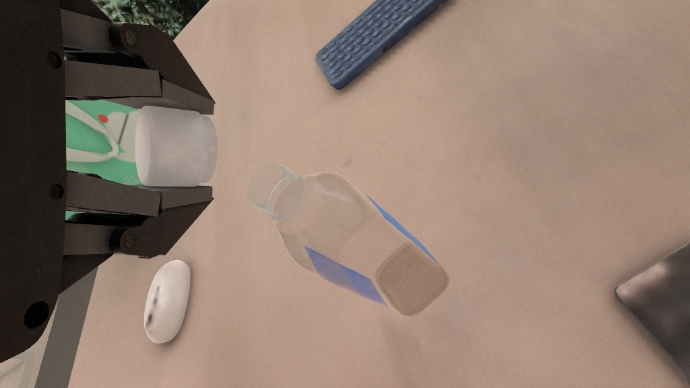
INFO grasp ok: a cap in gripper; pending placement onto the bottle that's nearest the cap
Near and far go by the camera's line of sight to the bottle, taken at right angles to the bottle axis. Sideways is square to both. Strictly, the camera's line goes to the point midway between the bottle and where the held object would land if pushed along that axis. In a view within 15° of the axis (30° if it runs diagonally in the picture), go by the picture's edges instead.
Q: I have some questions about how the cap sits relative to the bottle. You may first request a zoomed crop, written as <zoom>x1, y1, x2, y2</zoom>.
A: <zoom>70, 10, 340, 280</zoom>
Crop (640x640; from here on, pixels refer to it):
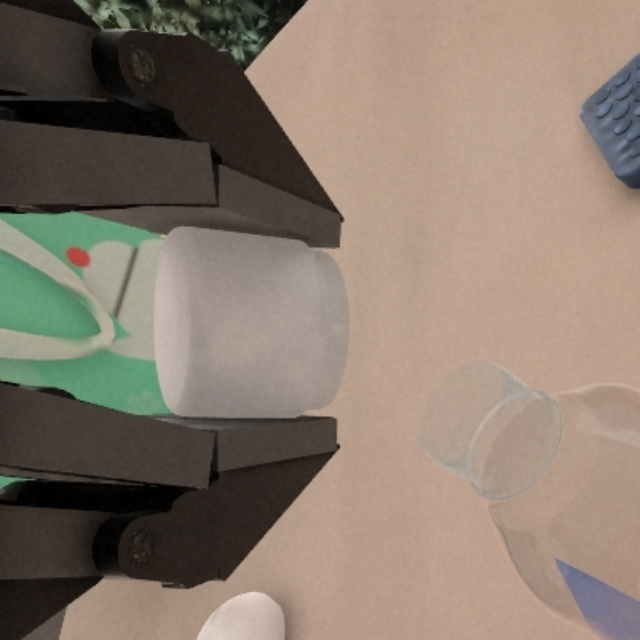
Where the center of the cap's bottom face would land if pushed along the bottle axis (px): (473, 427)
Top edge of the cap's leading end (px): (328, 252)
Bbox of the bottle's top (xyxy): [423, 362, 511, 467]
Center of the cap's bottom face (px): (321, 331)
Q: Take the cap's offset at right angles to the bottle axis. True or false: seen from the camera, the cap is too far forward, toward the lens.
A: True
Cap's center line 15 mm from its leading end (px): (232, 325)
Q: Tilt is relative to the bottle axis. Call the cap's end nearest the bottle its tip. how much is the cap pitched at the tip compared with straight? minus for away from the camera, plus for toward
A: +3°
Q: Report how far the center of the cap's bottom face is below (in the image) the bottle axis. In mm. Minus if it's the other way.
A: 1.8
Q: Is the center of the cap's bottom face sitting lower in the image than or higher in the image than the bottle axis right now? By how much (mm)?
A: 1.8 mm lower
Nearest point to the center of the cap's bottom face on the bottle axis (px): (316, 316)
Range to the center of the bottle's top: 19.1 cm
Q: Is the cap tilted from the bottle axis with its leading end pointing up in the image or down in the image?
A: Up
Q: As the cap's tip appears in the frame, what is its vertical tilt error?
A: Tip tilted up
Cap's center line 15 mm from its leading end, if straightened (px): (249, 285)
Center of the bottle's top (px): (466, 413)
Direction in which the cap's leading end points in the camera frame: [0.76, -0.01, 0.65]
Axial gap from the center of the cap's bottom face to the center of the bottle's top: 40.9 mm
